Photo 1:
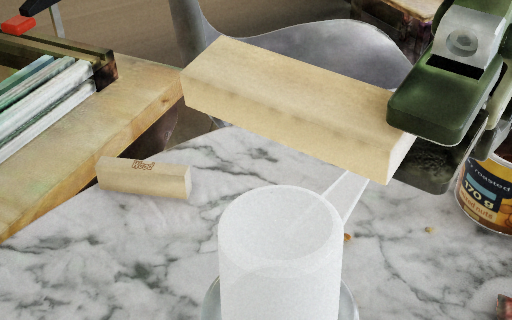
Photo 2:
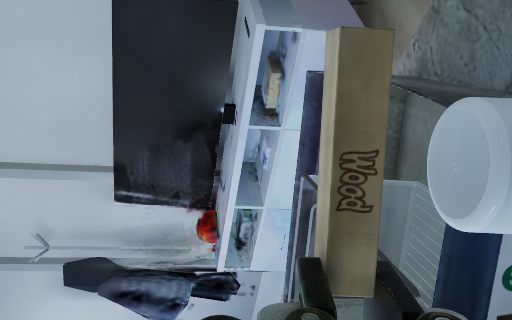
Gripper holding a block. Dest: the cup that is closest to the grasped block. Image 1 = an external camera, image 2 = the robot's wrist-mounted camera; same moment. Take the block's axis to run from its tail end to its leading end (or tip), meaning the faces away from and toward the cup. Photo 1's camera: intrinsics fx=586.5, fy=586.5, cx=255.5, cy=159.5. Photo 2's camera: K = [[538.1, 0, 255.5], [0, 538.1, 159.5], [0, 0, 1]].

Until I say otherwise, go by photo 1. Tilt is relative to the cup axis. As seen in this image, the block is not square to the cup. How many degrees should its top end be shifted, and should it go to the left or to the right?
2 degrees, to the right
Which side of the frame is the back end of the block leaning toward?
Left
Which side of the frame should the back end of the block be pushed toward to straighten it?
Right
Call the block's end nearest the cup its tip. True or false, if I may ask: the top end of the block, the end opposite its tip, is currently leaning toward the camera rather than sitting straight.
True
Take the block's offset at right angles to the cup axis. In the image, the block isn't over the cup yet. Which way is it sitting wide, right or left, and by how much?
Right, 5 mm
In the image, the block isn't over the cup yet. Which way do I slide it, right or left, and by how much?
Left, 5 mm
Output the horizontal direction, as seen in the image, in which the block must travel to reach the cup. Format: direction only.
left
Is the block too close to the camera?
No.
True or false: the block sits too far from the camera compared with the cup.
True
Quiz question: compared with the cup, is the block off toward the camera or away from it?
Away from it
